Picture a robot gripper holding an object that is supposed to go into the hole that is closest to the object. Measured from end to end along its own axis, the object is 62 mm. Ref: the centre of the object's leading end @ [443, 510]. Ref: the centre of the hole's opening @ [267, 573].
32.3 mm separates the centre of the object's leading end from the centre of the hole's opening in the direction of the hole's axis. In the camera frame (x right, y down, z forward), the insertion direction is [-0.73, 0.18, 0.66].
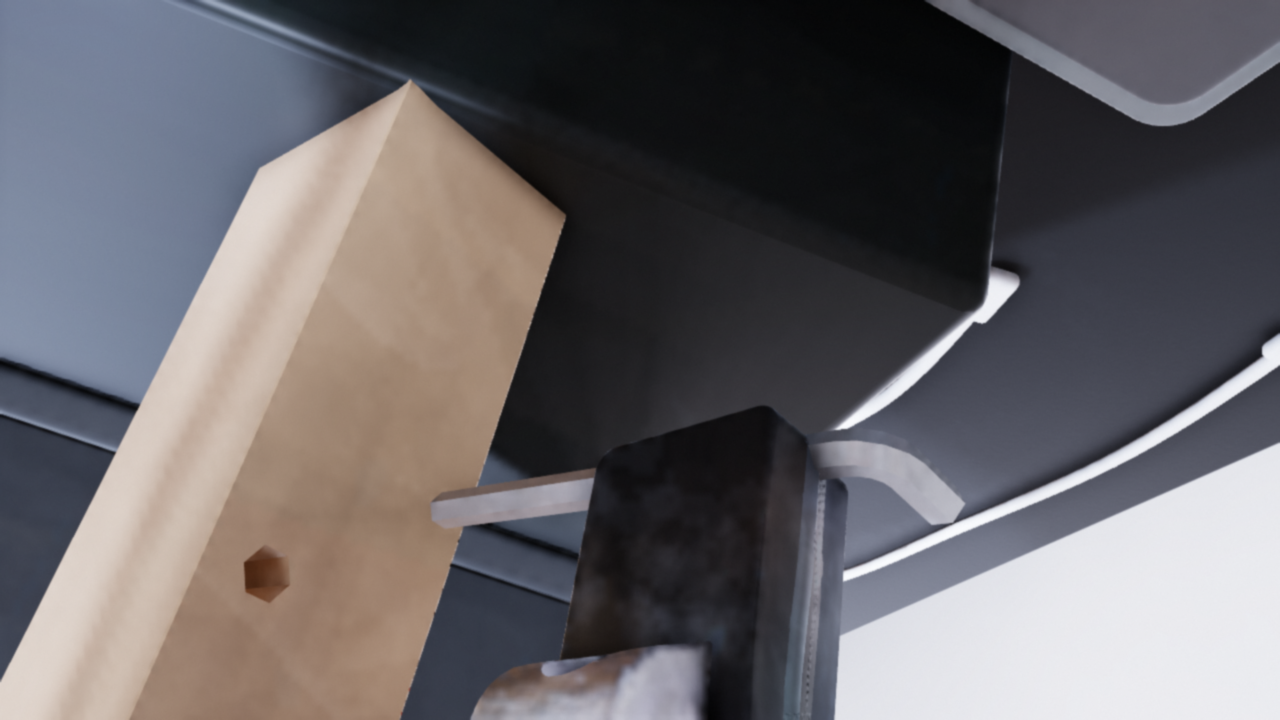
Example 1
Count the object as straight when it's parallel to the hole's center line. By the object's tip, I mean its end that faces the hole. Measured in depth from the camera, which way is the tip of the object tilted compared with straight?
Toward the camera
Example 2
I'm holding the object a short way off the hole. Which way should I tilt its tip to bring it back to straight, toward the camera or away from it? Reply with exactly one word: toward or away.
away
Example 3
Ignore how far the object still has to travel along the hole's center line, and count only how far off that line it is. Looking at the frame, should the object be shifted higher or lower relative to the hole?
Lower
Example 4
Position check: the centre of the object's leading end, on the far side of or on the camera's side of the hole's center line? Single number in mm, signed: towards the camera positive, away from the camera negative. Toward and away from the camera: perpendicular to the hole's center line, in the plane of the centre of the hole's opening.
-5.7
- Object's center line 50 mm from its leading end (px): [789, 461]
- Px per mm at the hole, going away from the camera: 6.8
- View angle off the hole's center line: 30 deg
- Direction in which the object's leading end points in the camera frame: [-0.76, 0.17, 0.62]
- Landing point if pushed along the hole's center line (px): [300, 532]
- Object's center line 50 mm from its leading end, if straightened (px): [773, 459]
